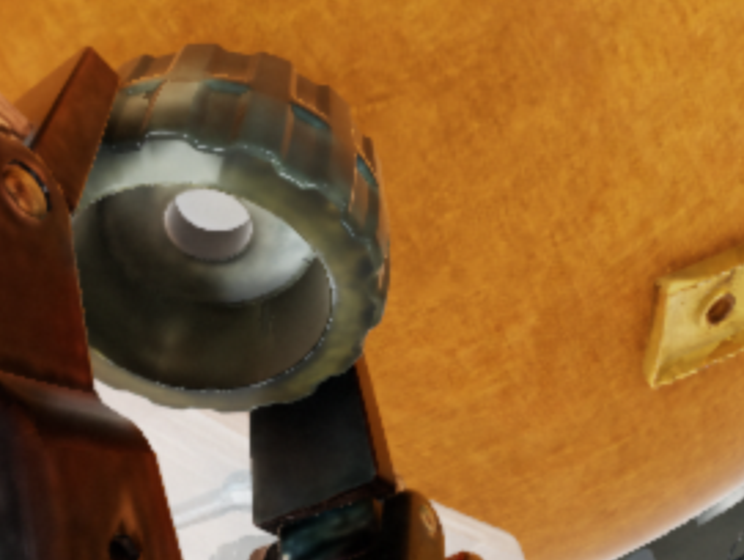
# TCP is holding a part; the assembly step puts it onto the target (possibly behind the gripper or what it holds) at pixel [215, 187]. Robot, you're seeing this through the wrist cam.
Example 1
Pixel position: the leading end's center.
[215, 195]
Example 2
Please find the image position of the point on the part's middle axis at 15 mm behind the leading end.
[202, 243]
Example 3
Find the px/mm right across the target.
5.3
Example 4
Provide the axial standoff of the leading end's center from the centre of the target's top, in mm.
2.3
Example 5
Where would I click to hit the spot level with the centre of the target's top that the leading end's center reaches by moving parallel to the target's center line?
[217, 189]
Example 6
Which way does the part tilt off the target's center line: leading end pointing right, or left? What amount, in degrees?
1° left
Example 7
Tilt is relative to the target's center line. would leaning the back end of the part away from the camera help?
no
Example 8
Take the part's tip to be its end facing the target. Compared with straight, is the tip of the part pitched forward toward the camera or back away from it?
The tip is pitched forward toward the camera.
